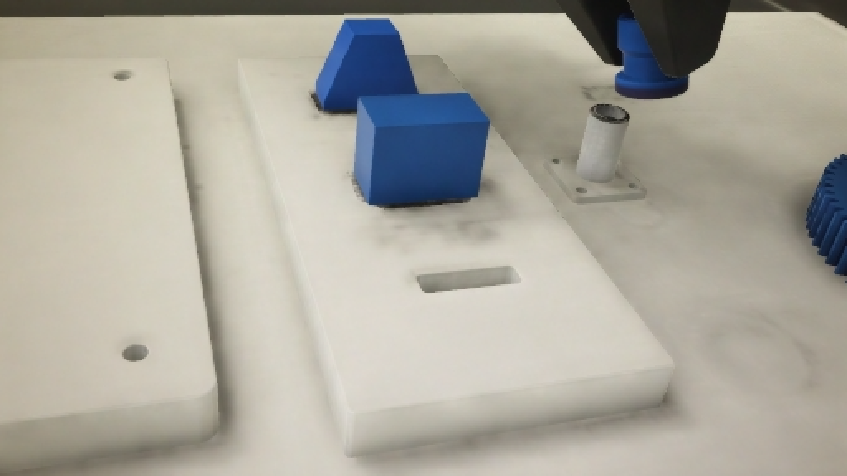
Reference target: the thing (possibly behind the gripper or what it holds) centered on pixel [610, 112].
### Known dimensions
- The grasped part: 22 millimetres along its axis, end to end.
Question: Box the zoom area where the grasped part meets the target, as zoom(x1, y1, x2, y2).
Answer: zoom(530, 10, 710, 190)
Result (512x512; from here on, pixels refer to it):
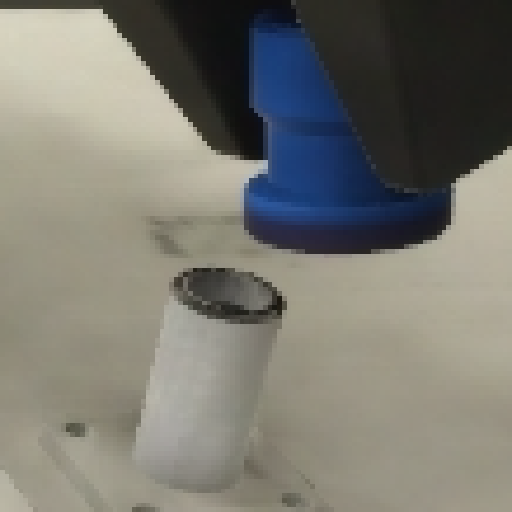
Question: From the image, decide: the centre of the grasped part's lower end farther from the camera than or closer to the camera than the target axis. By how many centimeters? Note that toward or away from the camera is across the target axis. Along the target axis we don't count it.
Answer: Closer, 0.10 cm
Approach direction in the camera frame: [-0.10, 0.82, 0.56]
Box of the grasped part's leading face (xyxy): [242, 201, 451, 256]
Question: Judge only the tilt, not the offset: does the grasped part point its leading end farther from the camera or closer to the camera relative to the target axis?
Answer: Closer
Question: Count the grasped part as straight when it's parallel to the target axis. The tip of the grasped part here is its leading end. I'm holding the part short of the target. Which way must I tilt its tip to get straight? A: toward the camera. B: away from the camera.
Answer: B
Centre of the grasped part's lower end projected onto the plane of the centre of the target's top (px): (322, 316)
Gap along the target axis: 0.70 cm
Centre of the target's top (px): (229, 290)
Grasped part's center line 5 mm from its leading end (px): (347, 158)
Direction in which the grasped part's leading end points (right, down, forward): [0.09, 0.91, 0.41]
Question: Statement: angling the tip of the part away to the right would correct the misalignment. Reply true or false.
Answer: false
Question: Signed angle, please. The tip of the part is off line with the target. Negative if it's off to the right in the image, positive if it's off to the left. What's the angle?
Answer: -13.3°
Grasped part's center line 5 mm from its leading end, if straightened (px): (364, 161)
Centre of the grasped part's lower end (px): (346, 228)
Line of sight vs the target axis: 66.3°
